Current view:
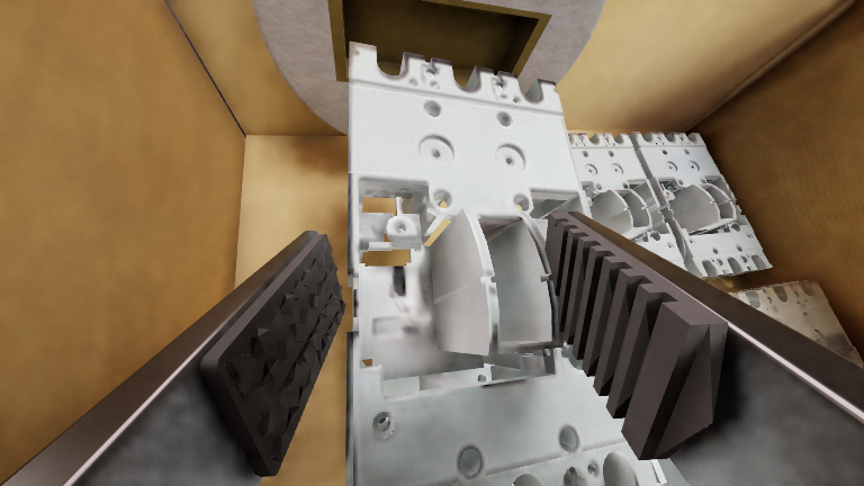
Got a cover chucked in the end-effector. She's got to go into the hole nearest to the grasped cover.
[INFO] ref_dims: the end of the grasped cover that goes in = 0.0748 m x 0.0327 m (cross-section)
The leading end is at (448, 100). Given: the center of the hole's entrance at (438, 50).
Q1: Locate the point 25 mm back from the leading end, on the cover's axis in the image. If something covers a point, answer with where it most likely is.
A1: (454, 154)
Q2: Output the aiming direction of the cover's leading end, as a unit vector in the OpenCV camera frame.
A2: [-0.08, -0.95, 0.30]
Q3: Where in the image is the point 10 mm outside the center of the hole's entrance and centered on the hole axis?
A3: (441, 67)
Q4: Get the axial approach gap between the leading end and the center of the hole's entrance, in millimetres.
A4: 27.2
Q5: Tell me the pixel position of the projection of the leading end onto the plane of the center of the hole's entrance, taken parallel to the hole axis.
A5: (438, 51)
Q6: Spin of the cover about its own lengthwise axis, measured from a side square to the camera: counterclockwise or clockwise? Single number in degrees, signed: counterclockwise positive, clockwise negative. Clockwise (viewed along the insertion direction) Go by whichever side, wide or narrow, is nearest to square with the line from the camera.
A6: -24
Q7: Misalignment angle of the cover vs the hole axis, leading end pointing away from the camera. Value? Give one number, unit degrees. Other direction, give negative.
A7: -1
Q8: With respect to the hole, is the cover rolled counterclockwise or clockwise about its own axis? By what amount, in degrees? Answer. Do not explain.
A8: 3° clockwise
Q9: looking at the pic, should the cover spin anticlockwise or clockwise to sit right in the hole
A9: anticlockwise
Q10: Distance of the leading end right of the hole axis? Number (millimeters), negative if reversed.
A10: -0.3
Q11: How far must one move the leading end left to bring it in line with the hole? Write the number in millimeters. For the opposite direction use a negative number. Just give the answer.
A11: -0.3
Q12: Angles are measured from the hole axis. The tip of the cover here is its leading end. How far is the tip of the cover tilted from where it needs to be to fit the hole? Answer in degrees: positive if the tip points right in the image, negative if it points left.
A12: +4°
